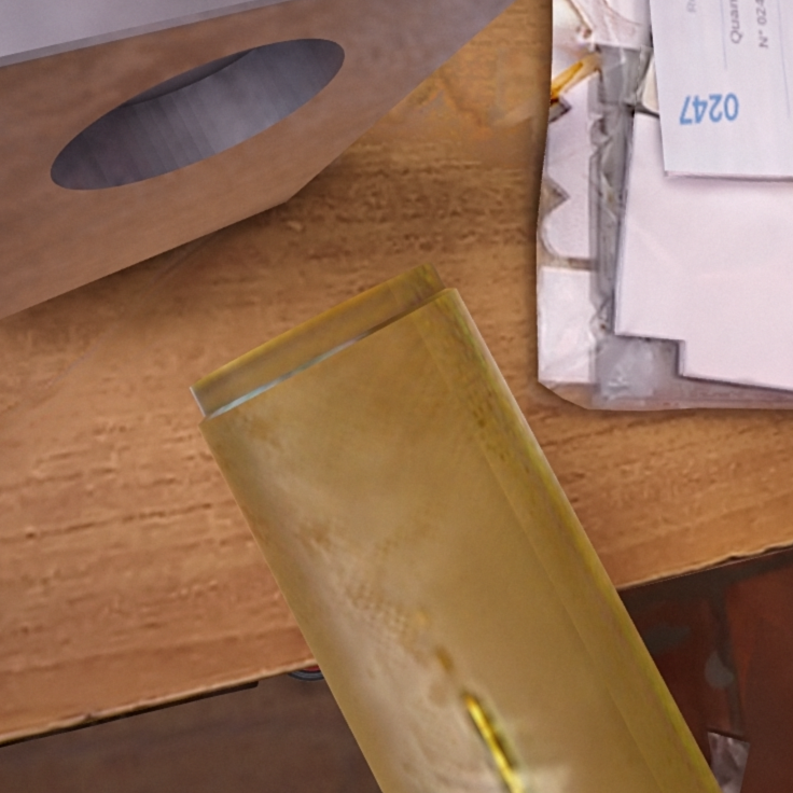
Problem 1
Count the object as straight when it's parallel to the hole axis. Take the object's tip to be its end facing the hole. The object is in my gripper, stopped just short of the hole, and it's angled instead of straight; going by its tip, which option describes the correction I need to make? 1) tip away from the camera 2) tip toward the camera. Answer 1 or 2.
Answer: 2

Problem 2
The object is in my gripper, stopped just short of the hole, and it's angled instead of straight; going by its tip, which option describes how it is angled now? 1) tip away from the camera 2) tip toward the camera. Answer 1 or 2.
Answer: 1

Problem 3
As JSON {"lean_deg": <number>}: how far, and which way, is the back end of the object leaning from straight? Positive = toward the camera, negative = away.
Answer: {"lean_deg": 3.8}
